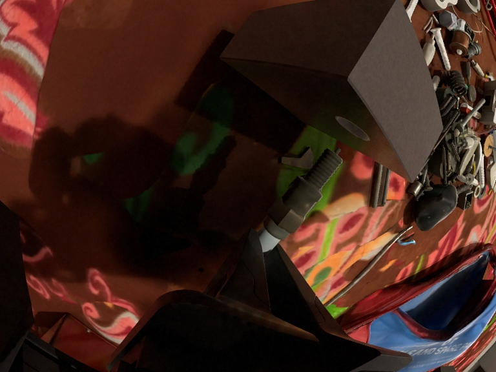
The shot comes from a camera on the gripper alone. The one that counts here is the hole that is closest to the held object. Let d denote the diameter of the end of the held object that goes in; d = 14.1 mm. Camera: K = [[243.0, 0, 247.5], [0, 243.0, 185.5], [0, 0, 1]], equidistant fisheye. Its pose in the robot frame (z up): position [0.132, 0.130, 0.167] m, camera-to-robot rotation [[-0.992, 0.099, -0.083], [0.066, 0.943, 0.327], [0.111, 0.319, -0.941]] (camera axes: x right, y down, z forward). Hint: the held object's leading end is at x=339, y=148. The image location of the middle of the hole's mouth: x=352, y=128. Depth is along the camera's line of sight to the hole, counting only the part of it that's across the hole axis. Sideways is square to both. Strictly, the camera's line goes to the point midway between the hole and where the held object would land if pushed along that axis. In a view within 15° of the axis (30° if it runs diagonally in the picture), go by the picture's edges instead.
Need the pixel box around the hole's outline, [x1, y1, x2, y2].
[336, 117, 368, 139]

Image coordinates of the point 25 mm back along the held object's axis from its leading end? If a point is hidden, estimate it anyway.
x=303, y=194

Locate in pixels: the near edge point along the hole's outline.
x=355, y=125

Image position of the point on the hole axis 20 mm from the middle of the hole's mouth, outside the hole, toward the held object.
x=325, y=168

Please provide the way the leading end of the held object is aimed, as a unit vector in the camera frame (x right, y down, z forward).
[0.58, -0.78, -0.22]

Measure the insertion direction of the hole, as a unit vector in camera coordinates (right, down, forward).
[0.54, -0.81, -0.21]

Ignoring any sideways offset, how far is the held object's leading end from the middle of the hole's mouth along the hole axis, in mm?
9 mm

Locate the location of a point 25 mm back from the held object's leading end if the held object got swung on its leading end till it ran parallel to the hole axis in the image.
x=306, y=196

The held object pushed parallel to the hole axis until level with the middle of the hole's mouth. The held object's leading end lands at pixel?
x=351, y=130

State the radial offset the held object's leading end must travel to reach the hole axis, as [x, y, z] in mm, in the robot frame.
[1.6, -1.2, 4.0]

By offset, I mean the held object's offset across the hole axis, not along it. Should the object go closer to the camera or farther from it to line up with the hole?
Closer

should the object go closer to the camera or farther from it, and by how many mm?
closer to the camera, 4 mm

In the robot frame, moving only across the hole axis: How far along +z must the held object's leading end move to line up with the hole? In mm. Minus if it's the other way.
4

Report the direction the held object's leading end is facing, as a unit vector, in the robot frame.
[-0.64, -0.77, 0.02]
